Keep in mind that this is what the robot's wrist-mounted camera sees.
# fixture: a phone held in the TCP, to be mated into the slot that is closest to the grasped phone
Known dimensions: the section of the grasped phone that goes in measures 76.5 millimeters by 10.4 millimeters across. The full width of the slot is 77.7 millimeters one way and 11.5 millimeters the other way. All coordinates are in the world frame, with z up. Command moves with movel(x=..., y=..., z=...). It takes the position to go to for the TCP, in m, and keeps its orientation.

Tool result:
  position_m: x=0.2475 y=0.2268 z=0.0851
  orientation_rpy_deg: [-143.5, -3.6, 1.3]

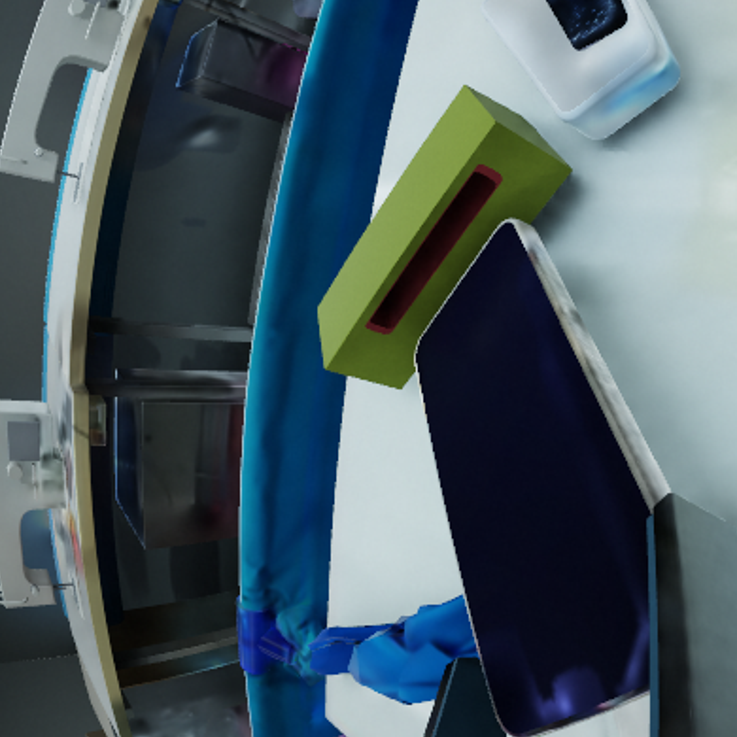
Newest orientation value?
[-143.5, -3.6, 1.3]
